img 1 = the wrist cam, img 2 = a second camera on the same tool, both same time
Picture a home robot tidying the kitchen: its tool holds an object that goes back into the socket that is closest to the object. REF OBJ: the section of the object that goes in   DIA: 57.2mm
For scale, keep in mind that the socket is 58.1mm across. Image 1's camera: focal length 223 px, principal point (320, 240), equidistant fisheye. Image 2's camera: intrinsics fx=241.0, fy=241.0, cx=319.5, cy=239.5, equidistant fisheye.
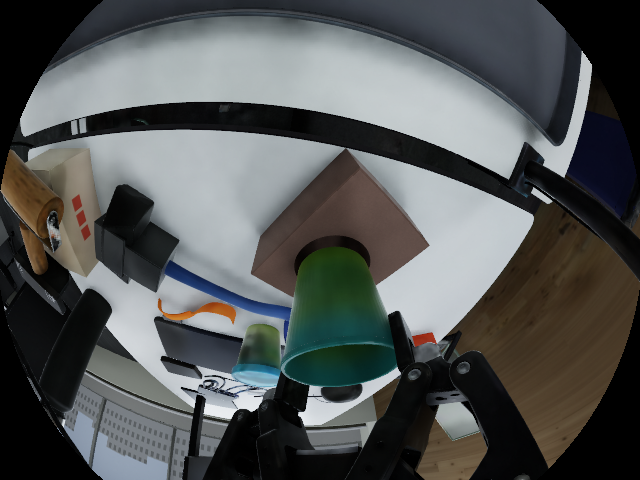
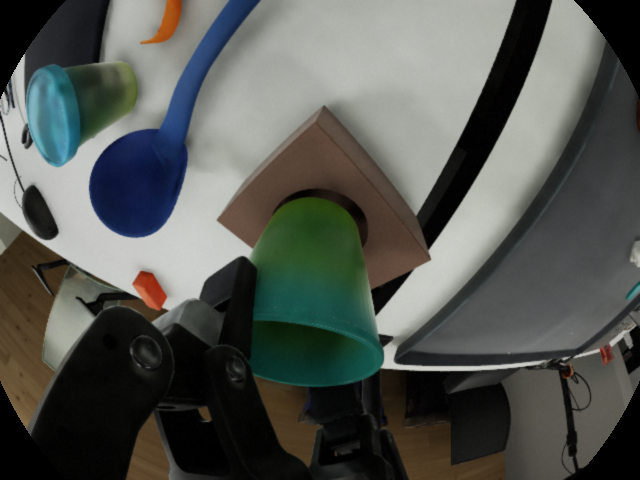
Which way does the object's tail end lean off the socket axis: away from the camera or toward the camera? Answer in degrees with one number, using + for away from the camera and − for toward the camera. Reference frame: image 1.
-1

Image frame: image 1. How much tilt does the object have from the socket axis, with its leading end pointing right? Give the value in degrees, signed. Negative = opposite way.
1

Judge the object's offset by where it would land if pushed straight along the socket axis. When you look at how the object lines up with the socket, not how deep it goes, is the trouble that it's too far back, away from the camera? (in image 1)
Yes

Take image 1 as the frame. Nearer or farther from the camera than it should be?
farther
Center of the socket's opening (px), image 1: (332, 266)
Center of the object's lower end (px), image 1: (332, 272)
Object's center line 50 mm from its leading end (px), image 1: (339, 329)
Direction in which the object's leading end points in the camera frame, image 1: [-0.04, -0.58, 0.81]
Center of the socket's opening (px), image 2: (318, 232)
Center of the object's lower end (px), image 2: (313, 234)
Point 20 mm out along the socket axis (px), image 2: (315, 255)
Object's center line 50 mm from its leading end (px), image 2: (301, 306)
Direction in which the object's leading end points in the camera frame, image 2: [0.08, -0.64, 0.77]
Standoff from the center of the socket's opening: 3 mm
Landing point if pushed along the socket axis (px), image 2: (314, 231)
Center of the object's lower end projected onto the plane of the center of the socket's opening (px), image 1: (332, 269)
